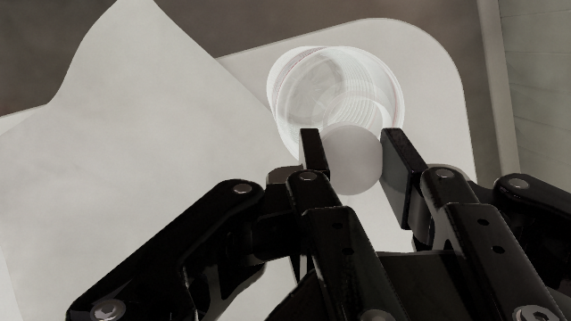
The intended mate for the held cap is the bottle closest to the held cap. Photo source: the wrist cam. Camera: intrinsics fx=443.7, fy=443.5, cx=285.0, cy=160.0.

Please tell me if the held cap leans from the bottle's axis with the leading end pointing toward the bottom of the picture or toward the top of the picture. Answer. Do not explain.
down

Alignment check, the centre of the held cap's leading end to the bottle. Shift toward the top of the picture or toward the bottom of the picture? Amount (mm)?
up, 10.0 mm

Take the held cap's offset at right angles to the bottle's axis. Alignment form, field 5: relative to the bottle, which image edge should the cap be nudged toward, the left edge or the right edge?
Right edge

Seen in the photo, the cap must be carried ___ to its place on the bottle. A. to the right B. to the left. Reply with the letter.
A

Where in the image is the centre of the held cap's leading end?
(344, 155)

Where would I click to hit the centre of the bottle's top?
(355, 124)

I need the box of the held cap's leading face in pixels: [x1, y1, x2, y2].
[310, 121, 378, 189]

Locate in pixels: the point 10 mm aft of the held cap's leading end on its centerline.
(348, 160)

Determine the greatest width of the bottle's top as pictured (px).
68 px

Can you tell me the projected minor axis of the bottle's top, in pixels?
64 px

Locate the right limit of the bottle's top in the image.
(388, 123)

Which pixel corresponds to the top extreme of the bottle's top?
(357, 90)

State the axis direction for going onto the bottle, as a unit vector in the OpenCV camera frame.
[-0.08, -0.25, 0.96]

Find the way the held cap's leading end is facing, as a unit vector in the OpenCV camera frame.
[-0.03, -0.17, 0.99]

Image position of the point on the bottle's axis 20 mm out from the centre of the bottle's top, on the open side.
(368, 133)

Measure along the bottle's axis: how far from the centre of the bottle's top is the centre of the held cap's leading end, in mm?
15.0 mm

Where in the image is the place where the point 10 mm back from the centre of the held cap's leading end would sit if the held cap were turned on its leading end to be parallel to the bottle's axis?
(349, 162)

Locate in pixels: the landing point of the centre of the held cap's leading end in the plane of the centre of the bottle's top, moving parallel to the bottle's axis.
(337, 147)

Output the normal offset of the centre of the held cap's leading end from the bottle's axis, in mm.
12.7 mm
